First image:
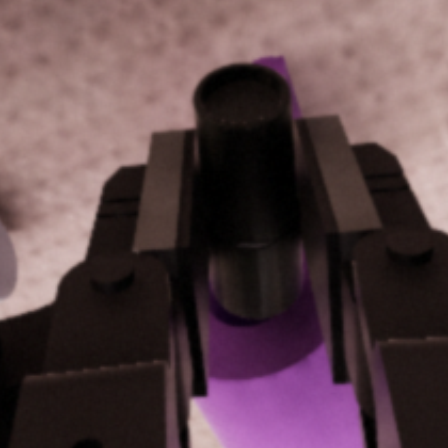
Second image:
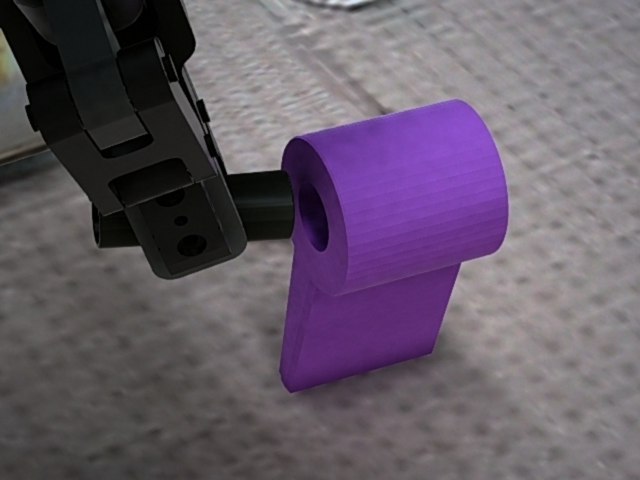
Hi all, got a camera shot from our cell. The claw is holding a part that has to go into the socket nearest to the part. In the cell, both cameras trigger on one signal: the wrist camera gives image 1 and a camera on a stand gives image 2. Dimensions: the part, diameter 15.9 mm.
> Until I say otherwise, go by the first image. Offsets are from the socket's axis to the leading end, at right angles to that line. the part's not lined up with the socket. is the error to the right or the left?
to the right
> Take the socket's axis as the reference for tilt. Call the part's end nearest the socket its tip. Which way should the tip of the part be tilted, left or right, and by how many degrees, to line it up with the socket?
Right, 11 degrees
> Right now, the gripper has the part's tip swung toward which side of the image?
Left
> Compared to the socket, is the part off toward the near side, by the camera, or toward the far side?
Toward the near side, 3.8 mm.
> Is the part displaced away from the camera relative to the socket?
No
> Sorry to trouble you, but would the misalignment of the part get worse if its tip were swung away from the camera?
Yes
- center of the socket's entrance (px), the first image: [249, 287]
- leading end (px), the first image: [257, 280]
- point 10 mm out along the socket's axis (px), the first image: [234, 253]
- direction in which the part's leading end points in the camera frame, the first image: [0.08, 0.71, 0.70]
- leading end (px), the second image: [287, 204]
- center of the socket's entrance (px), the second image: [313, 216]
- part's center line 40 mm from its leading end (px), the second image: [112, 217]
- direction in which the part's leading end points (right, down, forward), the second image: [0.97, -0.08, 0.23]
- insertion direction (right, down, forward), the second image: [0.91, -0.23, 0.35]
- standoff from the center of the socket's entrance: 0.56 cm
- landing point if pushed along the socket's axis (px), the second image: [309, 198]
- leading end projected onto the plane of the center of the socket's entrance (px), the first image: [265, 298]
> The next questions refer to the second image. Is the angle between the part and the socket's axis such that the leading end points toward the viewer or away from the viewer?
toward
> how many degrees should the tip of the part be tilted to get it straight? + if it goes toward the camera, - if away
-7°
